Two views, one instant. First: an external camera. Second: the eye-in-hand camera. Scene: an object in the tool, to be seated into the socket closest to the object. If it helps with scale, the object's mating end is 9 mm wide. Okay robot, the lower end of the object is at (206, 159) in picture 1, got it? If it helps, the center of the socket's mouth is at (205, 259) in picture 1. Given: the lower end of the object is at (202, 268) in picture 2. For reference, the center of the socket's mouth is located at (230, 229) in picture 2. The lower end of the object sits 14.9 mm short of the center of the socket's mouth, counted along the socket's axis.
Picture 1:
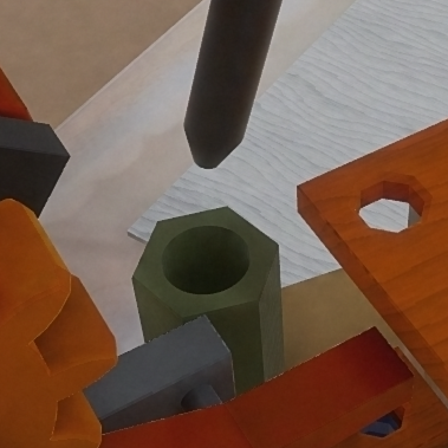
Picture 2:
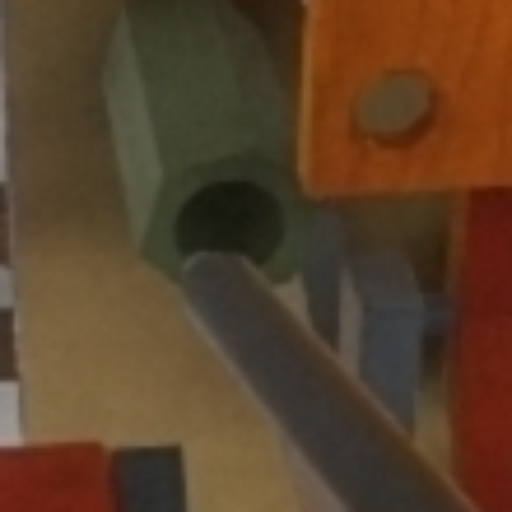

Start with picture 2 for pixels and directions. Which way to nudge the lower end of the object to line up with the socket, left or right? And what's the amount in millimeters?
right, 4.4 mm

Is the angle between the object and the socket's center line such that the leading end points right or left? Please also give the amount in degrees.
left, 11 degrees

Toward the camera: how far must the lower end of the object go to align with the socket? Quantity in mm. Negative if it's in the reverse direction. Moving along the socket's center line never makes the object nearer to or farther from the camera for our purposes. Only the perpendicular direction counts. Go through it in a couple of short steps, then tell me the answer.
Picture 2: leading end at (202, 268), socket at (230, 229)
Picture 1: leading end at (206, 159), socket at (205, 259)
Let g be the gap along the axis, d the offset away from picture 2's camera, and s the offset to the right in picture 2
s ≈ -4.4 mm
In picture 2 it looks 3.4 mm out along the axis: 0.54 g + 0.84 d + 0.01 s = 3.4
In picture 1 it looks 14.7 mm out along the axis: 0.64 g - 0.45 d - 0.62 s = 14.7
Solving: g = 14.9 mm, d = -5.5 mm
Answer: -5.5

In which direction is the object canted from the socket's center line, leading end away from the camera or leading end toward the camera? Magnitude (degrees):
away, 9 degrees
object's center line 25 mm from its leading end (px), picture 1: (237, 37)
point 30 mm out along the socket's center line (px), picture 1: (188, 118)
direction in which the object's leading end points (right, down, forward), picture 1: [-0.24, 0.64, 0.73]
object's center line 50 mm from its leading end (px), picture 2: (361, 456)
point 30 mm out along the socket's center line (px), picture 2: (271, 371)
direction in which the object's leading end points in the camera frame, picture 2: [-0.43, -0.27, 0.86]
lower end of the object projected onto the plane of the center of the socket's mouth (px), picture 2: (185, 201)
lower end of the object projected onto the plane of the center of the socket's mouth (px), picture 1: (213, 225)

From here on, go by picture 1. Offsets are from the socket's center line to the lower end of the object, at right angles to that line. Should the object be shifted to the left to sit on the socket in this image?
Yes

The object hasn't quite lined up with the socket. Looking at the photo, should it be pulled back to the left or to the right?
It should be pulled back to the left.
